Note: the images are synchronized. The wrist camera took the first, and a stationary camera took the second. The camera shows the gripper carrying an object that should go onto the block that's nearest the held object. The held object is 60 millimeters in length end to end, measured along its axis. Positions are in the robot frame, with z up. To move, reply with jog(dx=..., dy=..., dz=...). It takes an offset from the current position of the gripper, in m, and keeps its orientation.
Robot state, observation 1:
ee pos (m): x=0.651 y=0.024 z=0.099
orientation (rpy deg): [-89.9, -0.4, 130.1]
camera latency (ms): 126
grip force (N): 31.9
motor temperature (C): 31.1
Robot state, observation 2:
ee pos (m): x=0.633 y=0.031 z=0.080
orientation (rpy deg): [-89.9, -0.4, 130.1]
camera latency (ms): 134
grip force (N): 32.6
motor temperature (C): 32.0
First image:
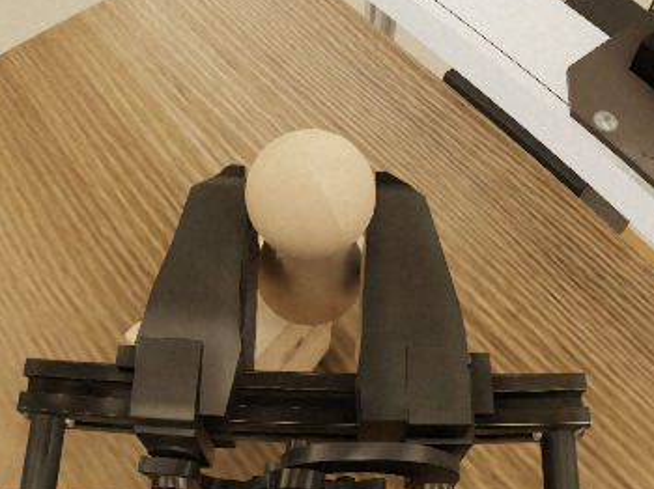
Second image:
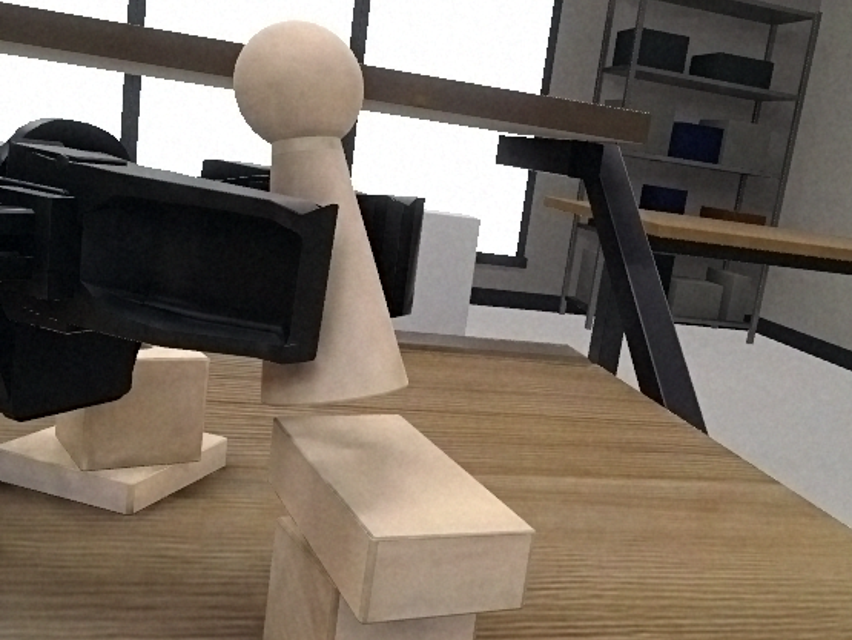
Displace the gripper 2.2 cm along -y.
jog(dx=0.000, dy=-0.022, dz=0.000)
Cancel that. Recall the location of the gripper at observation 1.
x=0.651 y=0.024 z=0.099
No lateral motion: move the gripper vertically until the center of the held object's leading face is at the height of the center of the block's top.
jog(dx=0.000, dy=0.000, dz=-0.015)
